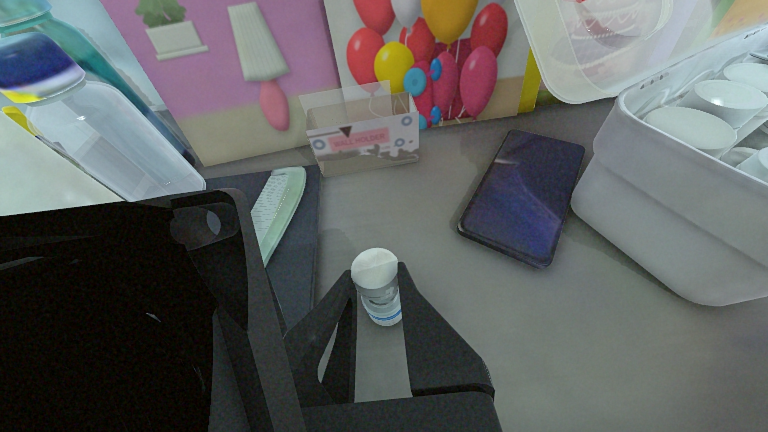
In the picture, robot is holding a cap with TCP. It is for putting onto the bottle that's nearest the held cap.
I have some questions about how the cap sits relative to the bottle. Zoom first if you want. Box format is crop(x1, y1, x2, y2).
crop(330, 220, 430, 320)
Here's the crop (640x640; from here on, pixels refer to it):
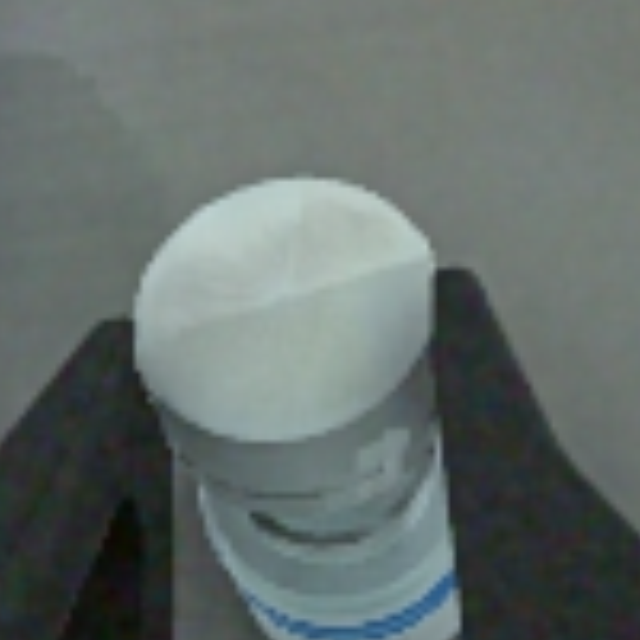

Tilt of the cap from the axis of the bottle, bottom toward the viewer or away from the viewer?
toward

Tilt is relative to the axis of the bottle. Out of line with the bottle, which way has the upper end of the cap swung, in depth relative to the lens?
Away from the lens
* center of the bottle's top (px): (327, 439)
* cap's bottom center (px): (306, 373)
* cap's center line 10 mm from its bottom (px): (287, 312)
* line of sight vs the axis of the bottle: 21°
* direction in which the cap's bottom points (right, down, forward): [0.15, 0.70, 0.70]
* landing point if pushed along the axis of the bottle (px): (327, 436)
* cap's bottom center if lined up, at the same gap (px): (306, 376)
